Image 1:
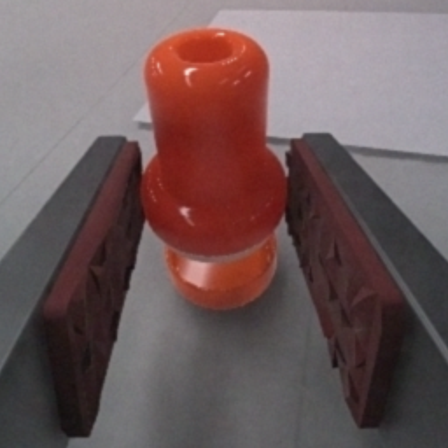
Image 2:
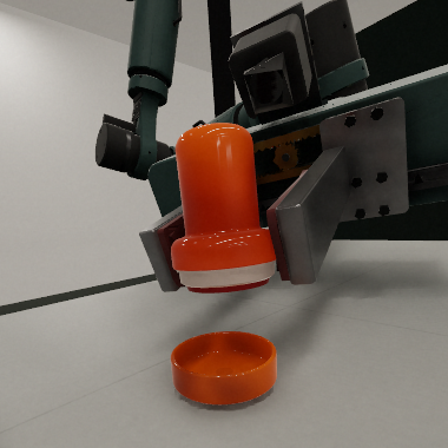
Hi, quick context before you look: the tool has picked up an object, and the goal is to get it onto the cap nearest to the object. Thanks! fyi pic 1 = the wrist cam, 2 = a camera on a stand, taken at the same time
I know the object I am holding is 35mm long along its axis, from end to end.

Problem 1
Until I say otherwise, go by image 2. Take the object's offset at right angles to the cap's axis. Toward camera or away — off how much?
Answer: 5.2 mm away from the camera.
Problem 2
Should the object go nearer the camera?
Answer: Yes
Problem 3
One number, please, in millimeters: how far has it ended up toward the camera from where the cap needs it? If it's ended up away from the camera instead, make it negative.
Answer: -5.2 mm
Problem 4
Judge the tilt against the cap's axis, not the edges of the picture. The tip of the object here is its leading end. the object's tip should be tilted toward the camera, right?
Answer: no
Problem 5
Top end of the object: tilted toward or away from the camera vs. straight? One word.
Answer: away
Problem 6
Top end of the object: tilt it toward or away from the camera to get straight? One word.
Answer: toward
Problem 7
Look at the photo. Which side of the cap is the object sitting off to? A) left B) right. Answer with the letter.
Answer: B
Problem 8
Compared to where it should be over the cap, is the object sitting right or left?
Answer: right
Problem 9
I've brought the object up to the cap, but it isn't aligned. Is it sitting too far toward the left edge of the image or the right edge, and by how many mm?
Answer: The right edge, 2.3 mm
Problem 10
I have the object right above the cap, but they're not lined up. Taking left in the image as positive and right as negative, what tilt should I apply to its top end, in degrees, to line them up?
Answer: -2°
